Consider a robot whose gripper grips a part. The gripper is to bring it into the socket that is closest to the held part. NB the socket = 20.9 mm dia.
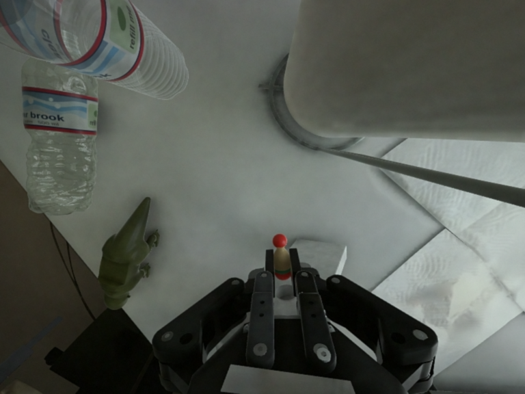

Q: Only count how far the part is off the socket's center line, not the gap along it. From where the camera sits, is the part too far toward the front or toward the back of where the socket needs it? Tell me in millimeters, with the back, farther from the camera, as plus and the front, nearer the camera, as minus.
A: -8.2 mm

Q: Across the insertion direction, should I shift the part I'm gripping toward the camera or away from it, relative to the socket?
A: I should shift it away from the camera.
